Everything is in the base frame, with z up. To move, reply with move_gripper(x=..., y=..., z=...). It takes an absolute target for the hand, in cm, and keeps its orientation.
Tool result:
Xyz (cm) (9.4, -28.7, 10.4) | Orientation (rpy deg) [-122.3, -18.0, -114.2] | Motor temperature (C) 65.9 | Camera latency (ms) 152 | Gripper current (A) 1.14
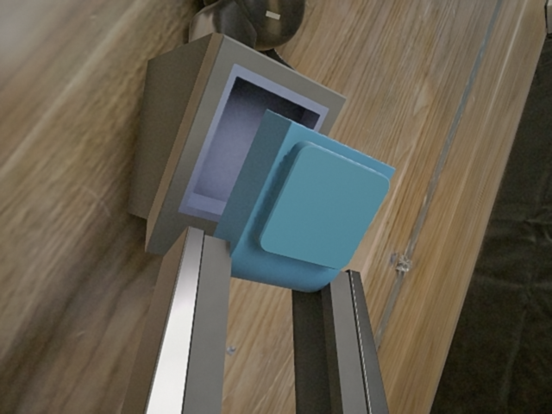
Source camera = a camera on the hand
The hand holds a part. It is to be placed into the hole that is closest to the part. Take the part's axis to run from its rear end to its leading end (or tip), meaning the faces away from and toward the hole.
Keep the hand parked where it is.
move_gripper(x=9.4, y=-28.7, z=10.4)
